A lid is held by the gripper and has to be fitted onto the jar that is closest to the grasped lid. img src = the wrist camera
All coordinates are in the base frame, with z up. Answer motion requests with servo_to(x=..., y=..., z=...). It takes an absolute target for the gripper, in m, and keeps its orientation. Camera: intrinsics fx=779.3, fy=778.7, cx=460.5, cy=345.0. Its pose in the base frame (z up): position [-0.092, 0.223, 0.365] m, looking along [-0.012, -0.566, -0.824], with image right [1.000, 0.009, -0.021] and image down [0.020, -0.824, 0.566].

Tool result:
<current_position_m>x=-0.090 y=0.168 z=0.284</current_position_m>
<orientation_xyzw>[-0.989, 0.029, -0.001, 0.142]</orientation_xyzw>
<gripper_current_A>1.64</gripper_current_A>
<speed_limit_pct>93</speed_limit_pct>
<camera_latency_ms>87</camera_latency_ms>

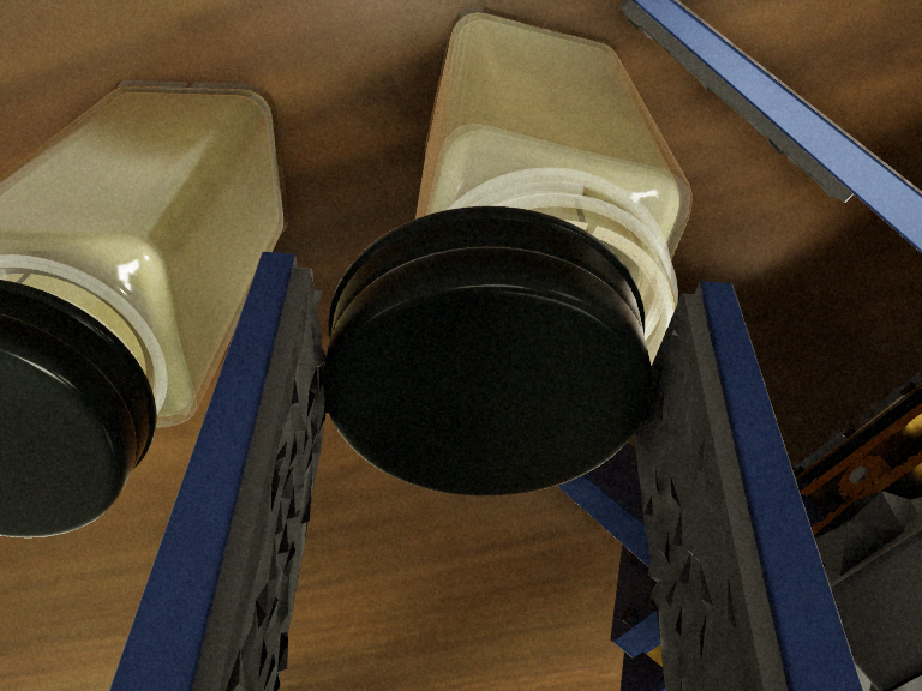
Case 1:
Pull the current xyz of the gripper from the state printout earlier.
x=-0.090 y=0.168 z=0.284

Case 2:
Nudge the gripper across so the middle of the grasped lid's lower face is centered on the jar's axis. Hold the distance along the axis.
servo_to(x=-0.081, y=0.165, z=0.284)

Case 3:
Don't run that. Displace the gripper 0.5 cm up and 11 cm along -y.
servo_to(x=-0.090, y=0.058, z=0.289)
